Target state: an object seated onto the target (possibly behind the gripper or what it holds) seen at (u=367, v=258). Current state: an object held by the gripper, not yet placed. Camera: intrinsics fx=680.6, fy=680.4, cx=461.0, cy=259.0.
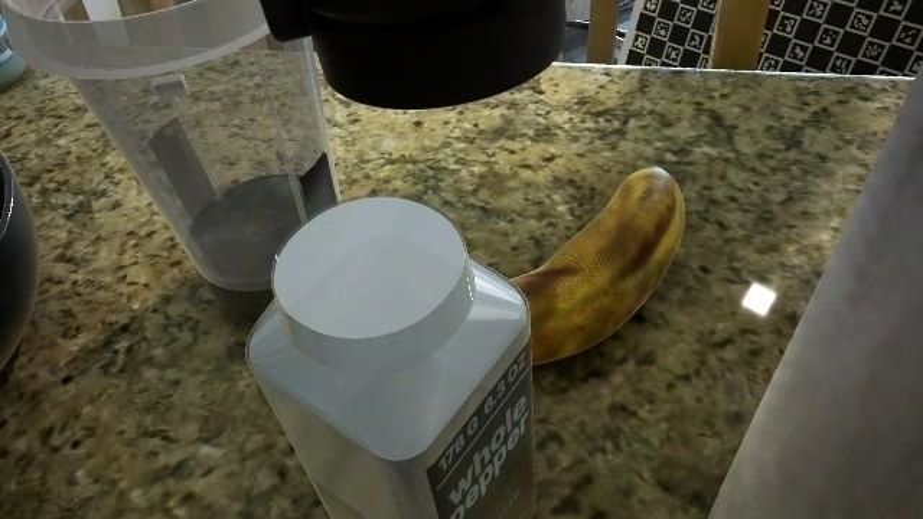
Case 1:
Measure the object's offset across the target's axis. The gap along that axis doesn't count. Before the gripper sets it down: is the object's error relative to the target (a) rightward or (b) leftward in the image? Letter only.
a

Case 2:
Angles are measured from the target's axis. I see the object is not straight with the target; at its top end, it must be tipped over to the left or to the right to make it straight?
It must be tipped to the right.

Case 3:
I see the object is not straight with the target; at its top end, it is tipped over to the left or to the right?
It is tipped to the left.

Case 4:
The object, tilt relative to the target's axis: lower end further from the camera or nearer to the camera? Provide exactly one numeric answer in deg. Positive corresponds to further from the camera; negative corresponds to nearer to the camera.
-6

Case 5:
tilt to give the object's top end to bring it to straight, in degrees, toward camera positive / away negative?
+6°

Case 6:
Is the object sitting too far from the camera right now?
Yes

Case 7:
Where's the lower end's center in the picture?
[443, 49]

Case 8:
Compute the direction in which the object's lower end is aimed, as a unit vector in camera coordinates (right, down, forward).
[0.14, 0.74, 0.65]

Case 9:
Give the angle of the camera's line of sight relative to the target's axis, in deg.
45

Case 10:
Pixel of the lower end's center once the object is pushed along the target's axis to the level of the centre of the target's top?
[459, 192]
